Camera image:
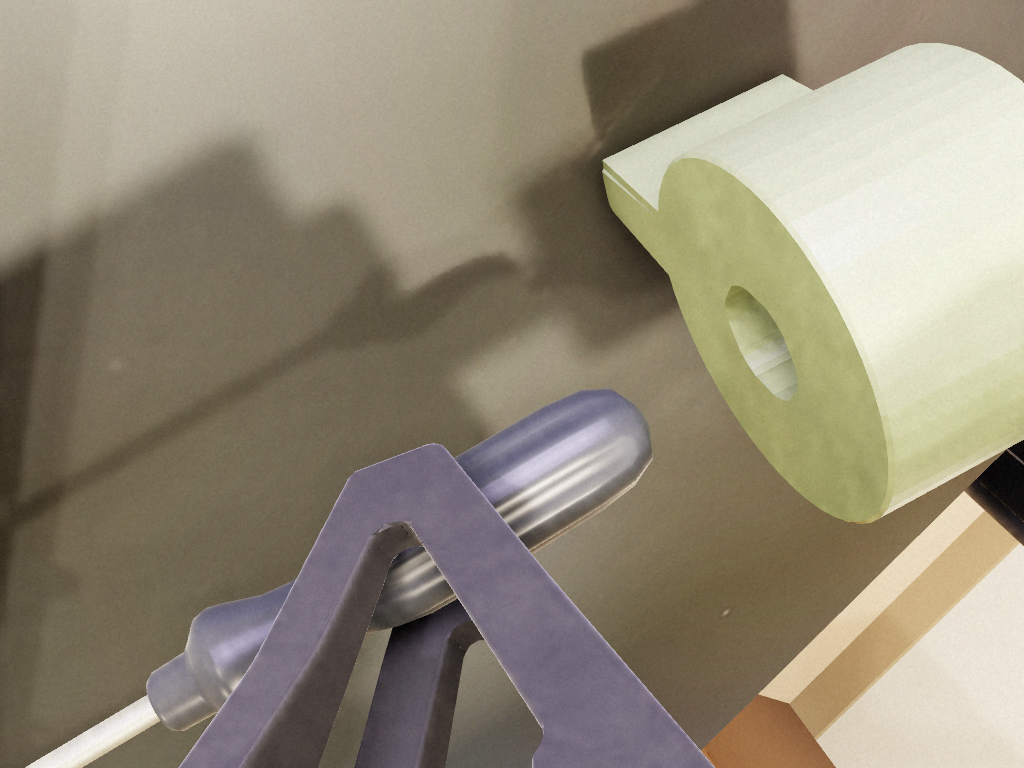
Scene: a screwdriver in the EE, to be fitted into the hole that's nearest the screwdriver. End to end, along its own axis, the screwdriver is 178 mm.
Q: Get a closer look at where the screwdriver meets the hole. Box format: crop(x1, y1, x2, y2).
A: crop(470, 120, 920, 570)
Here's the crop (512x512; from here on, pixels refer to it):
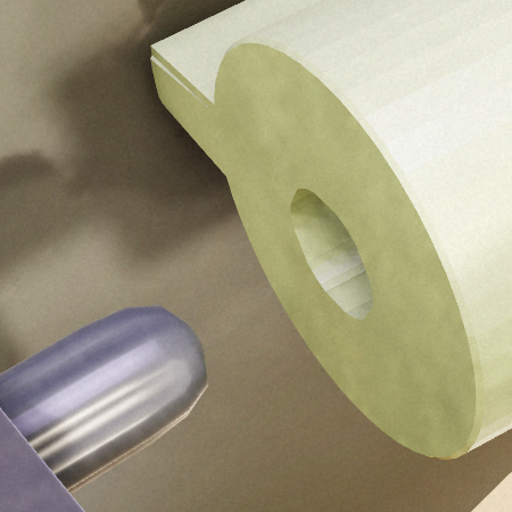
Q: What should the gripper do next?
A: Swing the screwdriver's rear end 3.8 deg up in the image and 3.4 deg toward the camera, pivoting on its leading end. Shift the screwdriver 1.6 mm up in the image and 5.0 mm toward the camera. Then guide it straight in.
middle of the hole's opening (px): [330, 254]
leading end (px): [195, 337]
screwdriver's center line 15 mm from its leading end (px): [96, 397]
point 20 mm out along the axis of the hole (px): [193, 324]
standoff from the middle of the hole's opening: 19.6 mm
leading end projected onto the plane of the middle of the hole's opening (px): [324, 271]
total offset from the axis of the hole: 5.3 mm
